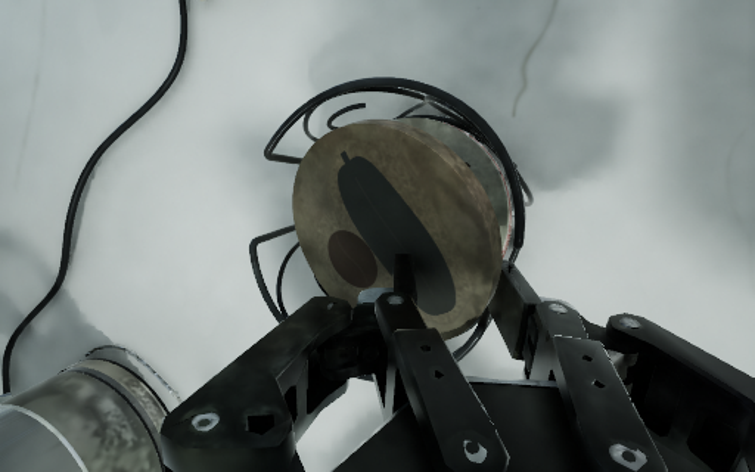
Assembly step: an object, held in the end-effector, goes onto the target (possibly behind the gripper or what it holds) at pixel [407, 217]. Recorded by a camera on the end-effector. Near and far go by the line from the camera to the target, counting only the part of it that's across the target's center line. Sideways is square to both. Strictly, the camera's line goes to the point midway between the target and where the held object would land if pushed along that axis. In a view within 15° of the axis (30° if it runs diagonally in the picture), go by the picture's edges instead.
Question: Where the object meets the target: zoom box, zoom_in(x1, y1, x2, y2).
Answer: zoom_in(140, 30, 540, 430)
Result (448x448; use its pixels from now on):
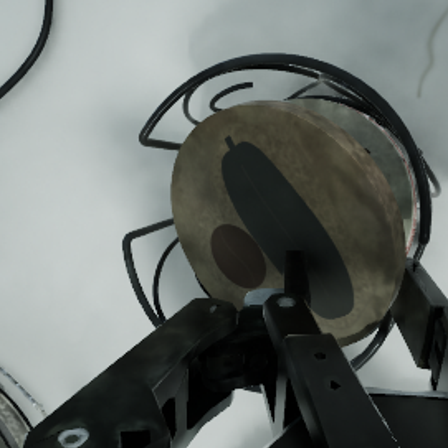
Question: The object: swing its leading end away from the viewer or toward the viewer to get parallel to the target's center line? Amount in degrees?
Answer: away, 21°
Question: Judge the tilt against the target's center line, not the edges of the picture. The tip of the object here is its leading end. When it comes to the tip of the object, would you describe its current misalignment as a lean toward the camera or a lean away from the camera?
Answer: Toward
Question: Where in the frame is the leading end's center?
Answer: (280, 229)
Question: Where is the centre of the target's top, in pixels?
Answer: (299, 209)
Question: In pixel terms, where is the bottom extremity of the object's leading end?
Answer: (344, 336)
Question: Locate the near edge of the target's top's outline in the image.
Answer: (401, 158)
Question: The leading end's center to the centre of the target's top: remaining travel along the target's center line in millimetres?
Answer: Can't tell exactly at this size: about 17 to 40 mm. A closer look would settle it.
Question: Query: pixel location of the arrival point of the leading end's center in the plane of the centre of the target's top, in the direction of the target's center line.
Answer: (304, 217)
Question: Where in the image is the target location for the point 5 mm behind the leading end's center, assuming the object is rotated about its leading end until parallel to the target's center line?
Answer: (276, 231)
